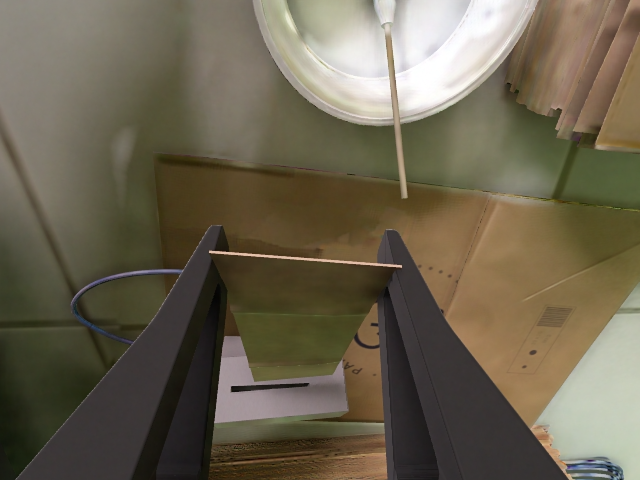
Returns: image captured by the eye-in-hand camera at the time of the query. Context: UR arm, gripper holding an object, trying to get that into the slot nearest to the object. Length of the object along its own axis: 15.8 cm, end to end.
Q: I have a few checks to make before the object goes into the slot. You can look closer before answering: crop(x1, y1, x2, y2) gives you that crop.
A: crop(190, 220, 400, 430)
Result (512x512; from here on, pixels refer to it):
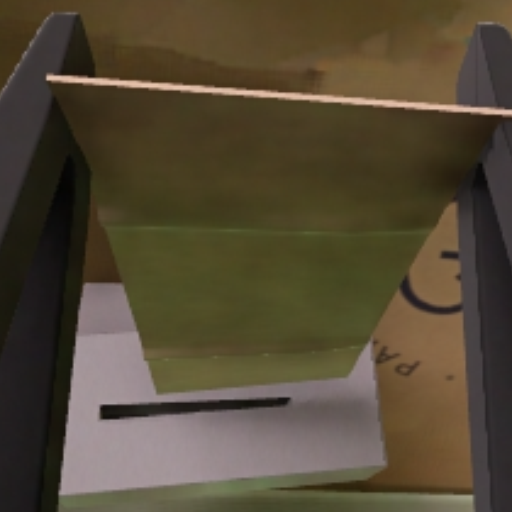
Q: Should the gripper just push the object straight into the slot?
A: No. Tilt the object's tail end 4° right, pivoting on its leading end. Move the object 12.6 mm left and 2.0 mm down in the image. Then guide it straight in.
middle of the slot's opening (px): (196, 405)
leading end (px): (253, 384)
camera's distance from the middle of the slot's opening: 26.3 cm
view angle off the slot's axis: 10°
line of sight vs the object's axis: 10°
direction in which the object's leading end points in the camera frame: [-0.07, 0.48, 0.88]
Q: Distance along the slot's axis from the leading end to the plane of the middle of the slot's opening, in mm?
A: Can't tell exactly from nearly end-on: roughly 0 to 21 mm. A look from the side would settle it.
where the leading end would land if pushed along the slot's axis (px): (247, 398)
